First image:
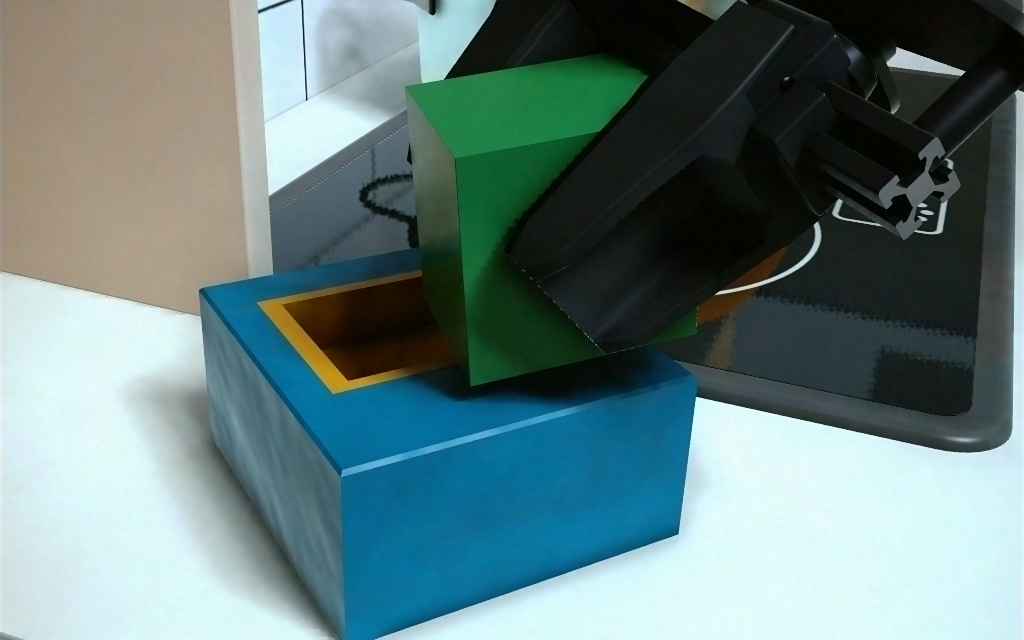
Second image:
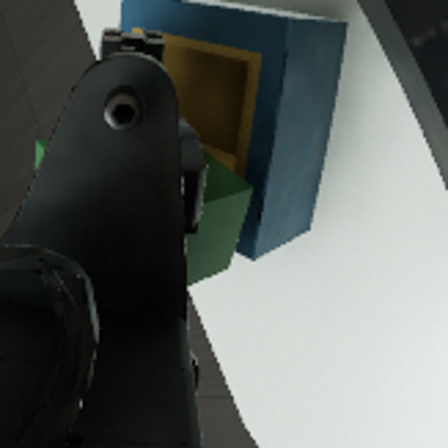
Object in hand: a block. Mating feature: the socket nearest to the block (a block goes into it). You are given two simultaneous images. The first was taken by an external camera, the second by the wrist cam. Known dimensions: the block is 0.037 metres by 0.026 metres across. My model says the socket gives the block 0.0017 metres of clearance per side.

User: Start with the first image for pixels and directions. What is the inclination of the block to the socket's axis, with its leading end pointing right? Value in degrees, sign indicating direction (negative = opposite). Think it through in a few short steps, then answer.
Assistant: Leading end at x=556, y=316
30 mm back along its center line: x=552, y=146
If it were straight, that would be at x=567, y=137
The difference has a component of 15.3 px left
At about 6.73 px/mm, that's 15.3 / 6.73 = 2.3 mm
Its tail end leans asin(2.3 / 30) = 4° that way, so its leading end points right
Answer: 4
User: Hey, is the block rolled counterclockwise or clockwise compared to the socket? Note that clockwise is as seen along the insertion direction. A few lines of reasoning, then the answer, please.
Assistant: Across its leading end, its midline runs from x=446, y=340 to x=661, y=292
Matched to the socket, that would run from x=454, y=352 to x=650, y=282
So it's rolled about 11° clockwise
Answer: clockwise
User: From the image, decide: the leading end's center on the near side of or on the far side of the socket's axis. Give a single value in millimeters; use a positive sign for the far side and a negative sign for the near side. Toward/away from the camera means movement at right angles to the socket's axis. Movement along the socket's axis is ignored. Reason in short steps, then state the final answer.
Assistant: The first image: leading end at x=556, y=316, socket at x=423, y=316
The second image: leading end at x=194, y=191, socket at x=184, y=99
Let g be the gap along the axis, d the offset away from the first image's camera, and s the offset to the right in the first image
s ≈ 22.1 mm
In the first image it looks 0.2 mm out along the axis: 0.89 g + 0.46 d - 0.03 s = 0.2
In the second image it looks 0.6 mm out along the axis: 0.69 g - 0.54 d - 0.48 s = 0.6
Solving: g = 7.0 mm, d = -11.8 mm
Answer: -11.8
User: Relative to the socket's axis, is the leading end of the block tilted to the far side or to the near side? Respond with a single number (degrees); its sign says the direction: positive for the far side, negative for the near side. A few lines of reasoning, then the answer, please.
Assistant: If it were straight, the block would be seen about 63° from end-on
It's seen about 56° from end-on
Its tail end leans 63 - 56 = 7° to the near side, so its leading end points to the far side
Answer: 7
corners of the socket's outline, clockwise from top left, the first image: x=281, y=304, x=485, y=263, x=567, y=328, x=347, y=381
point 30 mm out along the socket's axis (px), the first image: x=424, y=150
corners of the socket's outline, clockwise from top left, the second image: x=140, y=37, x=249, y=61, x=233, y=171, x=132, y=130
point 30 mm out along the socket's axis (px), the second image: x=99, y=111
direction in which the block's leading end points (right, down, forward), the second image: [0.79, -0.17, 0.59]
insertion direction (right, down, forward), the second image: [0.71, -0.15, 0.69]
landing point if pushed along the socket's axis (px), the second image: x=211, y=185
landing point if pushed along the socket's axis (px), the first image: x=553, y=354
